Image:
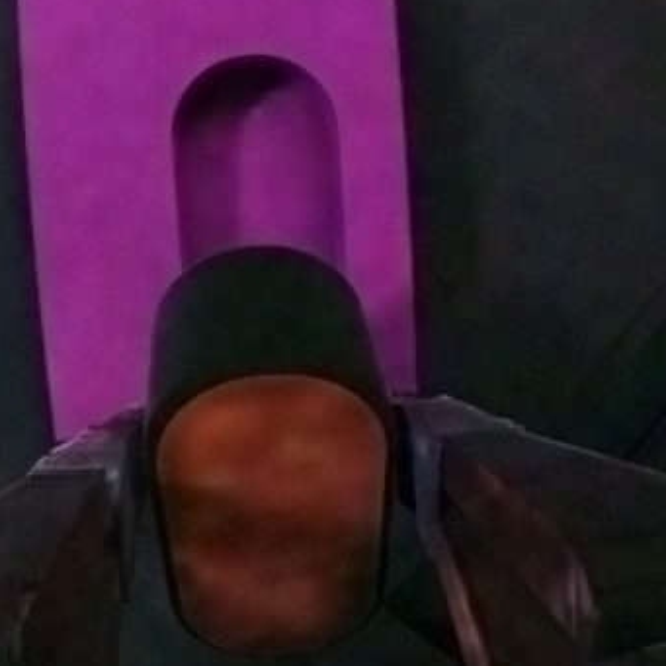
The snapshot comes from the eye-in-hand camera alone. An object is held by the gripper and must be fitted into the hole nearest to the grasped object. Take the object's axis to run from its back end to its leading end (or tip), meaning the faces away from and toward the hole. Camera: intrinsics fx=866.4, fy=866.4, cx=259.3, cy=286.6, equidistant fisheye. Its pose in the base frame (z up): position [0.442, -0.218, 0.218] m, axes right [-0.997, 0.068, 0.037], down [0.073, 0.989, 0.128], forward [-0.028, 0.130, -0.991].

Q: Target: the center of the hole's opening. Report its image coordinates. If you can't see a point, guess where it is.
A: (260, 206)
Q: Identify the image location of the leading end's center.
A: (262, 404)
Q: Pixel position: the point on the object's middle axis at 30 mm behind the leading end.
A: (274, 523)
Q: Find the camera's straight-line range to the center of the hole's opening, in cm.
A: 19.8 cm
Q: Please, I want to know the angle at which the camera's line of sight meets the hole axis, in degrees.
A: 3°
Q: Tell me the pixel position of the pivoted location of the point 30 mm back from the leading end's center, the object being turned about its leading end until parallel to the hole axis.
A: (270, 456)
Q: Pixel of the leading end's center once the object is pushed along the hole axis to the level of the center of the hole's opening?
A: (255, 356)
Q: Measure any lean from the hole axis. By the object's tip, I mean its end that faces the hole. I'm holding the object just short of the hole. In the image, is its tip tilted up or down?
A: Up
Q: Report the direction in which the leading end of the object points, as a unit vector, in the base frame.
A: [0.00, -0.41, -0.91]
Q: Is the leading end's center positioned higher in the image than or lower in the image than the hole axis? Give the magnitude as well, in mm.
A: lower, 34.8 mm
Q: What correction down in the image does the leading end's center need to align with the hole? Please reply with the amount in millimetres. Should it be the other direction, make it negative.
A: -34.8
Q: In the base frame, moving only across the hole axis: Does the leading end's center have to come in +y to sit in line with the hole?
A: no
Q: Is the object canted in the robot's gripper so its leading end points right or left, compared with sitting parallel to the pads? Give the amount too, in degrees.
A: 0°
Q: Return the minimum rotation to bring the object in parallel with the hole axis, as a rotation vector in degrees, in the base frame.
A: [24, 0, 0]
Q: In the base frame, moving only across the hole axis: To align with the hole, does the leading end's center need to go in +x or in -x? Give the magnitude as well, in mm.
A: -x, 3.6 mm
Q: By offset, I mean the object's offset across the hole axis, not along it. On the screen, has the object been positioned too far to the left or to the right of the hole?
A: It has been positioned too far to the left.
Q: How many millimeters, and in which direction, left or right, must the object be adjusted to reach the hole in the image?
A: 1.2 mm, right
